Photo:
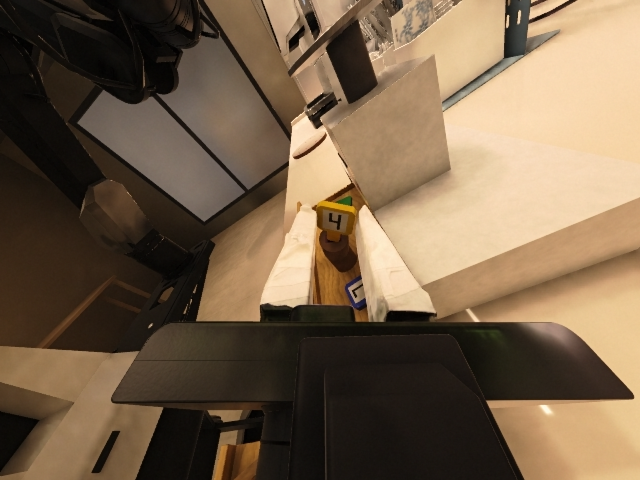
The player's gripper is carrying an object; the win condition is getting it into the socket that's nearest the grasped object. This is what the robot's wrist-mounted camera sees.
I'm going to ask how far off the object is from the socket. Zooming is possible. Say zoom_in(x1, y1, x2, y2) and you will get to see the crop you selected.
zoom_in(290, 180, 390, 280)
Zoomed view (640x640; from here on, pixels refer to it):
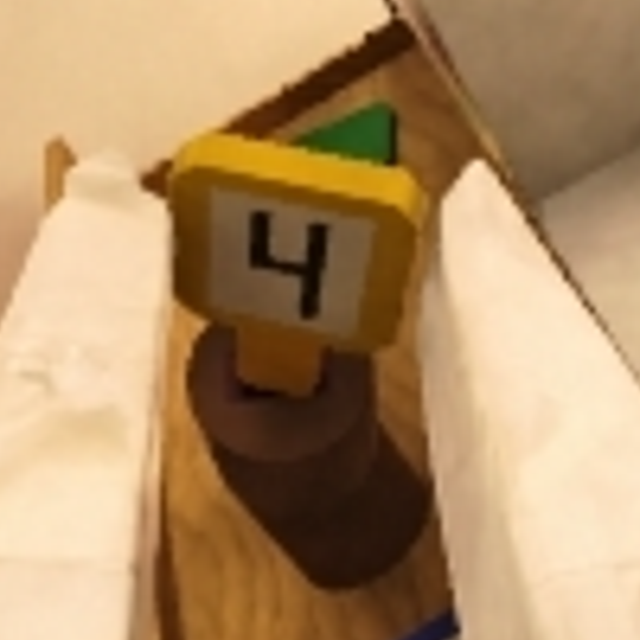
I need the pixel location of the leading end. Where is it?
(277, 382)
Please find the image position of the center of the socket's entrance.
(278, 372)
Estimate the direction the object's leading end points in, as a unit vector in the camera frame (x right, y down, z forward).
[0.00, 0.55, 0.84]
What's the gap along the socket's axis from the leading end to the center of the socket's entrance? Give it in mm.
2.2 mm
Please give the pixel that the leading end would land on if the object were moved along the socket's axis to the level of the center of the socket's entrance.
(278, 388)
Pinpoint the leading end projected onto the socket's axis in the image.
(276, 365)
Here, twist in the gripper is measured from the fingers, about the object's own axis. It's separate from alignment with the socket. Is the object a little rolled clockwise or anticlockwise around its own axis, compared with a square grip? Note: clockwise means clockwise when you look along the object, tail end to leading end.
clockwise
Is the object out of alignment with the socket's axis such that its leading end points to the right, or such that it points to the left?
left
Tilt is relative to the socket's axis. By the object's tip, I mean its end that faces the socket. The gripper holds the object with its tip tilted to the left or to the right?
The tip is tilted to the left.
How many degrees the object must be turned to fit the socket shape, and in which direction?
17° counterclockwise
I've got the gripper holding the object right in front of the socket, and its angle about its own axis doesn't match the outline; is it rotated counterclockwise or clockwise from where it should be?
It's rotated 17° clockwise from where it should be.
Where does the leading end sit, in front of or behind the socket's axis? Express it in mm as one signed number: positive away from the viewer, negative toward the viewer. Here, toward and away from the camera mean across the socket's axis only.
-2.2
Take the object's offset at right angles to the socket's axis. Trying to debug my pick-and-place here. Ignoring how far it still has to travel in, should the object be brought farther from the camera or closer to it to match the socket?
Farther
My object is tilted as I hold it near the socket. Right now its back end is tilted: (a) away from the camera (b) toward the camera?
a
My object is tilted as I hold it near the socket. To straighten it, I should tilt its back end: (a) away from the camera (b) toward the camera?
b
